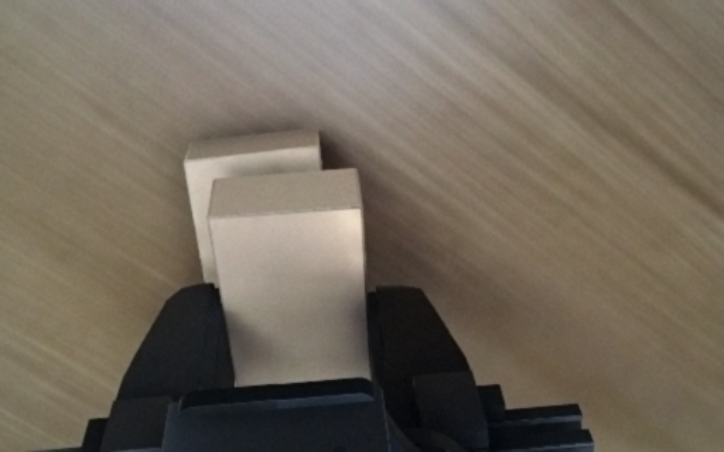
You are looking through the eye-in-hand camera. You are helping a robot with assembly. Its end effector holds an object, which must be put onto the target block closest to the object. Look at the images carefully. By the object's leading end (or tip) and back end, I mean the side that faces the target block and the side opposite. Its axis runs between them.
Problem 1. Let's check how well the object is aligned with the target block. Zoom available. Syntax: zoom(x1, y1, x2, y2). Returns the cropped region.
zoom(110, 0, 530, 420)
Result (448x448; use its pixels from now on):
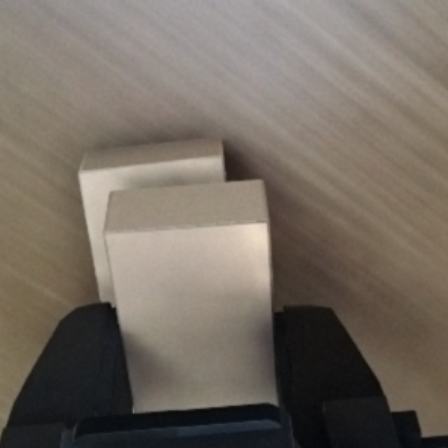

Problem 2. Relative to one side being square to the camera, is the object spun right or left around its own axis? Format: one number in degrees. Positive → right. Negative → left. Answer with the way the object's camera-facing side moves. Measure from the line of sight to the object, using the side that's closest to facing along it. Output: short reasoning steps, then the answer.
Across its leading end, its midline runs from (129, 314) to (271, 302)
Square to the camera, that would run from (128, 309) to (271, 307)
So it's rolled about 5° left
So: -5

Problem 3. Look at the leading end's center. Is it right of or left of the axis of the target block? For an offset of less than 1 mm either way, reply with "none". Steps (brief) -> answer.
Leading end at (200, 308), target block at (169, 295)
Gap along the axis ≈ 6.5 mm
Pushed straight on, it lands at (200, 294)
Its miss has a component of 30.4 px right
Scale that way ≈ 4.65 px/mm
Offset = 30.4 / 4.65 = 6.5 mm
So: right

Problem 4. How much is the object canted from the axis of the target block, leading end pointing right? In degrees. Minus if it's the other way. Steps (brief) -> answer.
Leading end at (200, 308)
10 mm back along its center line: (200, 338)
If it were straight, that would be at (201, 331)
The difference has a component of 0.0 px left
At about 5.02 px/mm, that's 0.0 / 5.02 = 0.0 mm
Its back end leans asin(0.0 / 10) = 0° that way
So: 0

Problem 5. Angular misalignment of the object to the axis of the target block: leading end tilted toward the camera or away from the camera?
toward

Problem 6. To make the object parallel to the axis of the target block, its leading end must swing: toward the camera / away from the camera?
away

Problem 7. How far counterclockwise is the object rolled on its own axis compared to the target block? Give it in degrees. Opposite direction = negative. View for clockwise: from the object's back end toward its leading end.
-1

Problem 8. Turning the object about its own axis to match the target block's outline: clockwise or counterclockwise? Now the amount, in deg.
1 degree counterclockwise

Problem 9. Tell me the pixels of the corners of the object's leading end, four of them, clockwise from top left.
(108, 190), (263, 178), (277, 406), (147, 417)

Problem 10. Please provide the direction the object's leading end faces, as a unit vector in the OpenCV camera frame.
[-0.07, -0.55, 0.83]
